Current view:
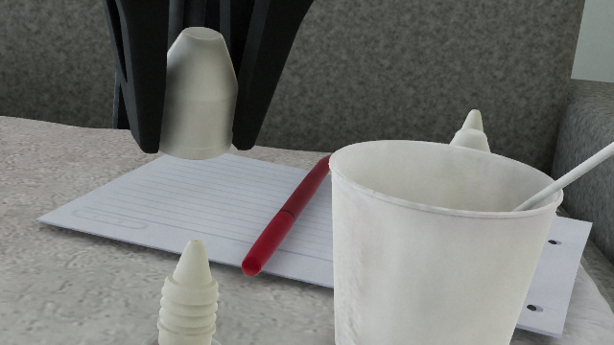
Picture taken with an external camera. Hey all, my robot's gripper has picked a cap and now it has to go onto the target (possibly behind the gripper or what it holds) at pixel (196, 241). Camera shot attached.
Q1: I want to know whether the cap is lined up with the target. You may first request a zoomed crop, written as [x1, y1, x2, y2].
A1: [80, 0, 400, 320]
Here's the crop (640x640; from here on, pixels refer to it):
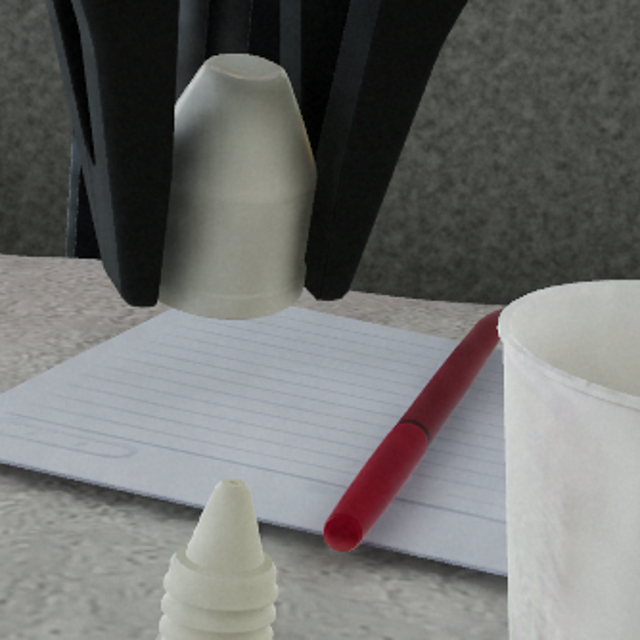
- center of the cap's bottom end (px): (218, 277)
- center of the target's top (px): (233, 482)
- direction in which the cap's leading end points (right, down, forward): [-0.17, 0.86, 0.49]
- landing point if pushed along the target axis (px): (201, 482)
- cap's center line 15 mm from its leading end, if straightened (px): (228, 147)

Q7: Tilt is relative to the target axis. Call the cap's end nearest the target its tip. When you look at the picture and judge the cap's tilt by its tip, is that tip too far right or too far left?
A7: The tip is too far left.

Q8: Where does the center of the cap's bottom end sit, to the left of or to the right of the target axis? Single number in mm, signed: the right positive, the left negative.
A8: -4

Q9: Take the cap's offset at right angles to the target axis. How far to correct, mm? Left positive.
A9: -4 mm

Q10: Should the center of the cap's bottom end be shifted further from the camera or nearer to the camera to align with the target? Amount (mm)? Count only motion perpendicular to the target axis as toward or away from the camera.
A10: 1 mm further

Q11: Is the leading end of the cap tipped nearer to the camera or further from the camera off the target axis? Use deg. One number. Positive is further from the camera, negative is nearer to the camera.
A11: 13

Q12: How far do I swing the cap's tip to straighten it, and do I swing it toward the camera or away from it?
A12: 13°, toward the camera
